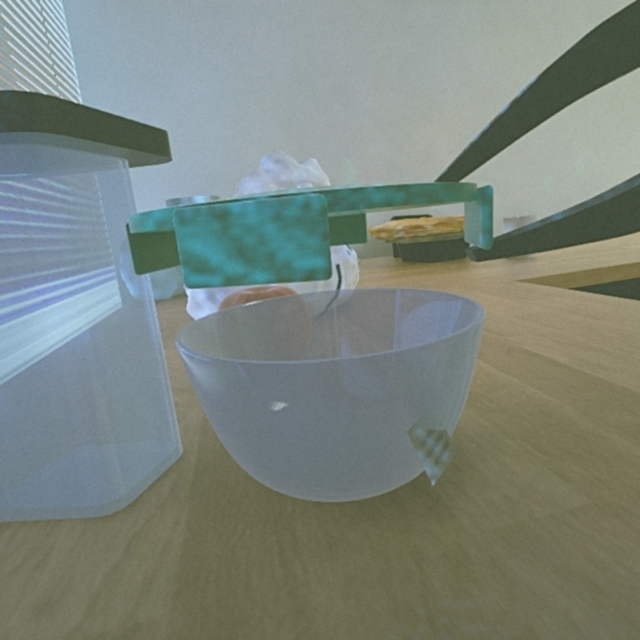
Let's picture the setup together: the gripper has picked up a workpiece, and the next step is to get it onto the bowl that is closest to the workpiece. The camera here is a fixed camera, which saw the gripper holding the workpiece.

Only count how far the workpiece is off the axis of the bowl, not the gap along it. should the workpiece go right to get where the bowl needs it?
yes
